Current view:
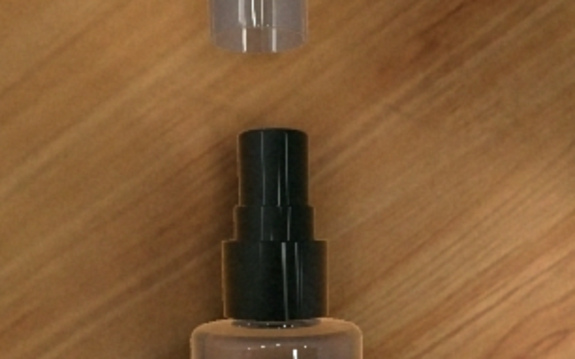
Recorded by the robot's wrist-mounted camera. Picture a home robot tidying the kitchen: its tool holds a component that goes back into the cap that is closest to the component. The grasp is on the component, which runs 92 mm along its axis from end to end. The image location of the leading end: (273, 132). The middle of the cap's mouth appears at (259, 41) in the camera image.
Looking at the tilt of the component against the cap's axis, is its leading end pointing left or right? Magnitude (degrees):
Right, 1°
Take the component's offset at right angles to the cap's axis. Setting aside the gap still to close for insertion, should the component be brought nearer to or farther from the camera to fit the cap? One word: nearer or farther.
nearer
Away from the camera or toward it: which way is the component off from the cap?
away
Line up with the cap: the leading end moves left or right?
Left
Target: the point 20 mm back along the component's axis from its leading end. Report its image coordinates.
(275, 232)
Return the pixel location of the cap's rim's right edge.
(304, 40)
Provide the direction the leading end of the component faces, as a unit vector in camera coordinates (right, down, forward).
[-0.01, -0.99, -0.17]
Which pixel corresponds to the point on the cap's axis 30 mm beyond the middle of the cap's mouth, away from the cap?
(263, 198)
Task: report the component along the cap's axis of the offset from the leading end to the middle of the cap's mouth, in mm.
17 mm
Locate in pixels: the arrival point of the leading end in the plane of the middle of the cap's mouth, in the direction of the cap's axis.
(270, 44)
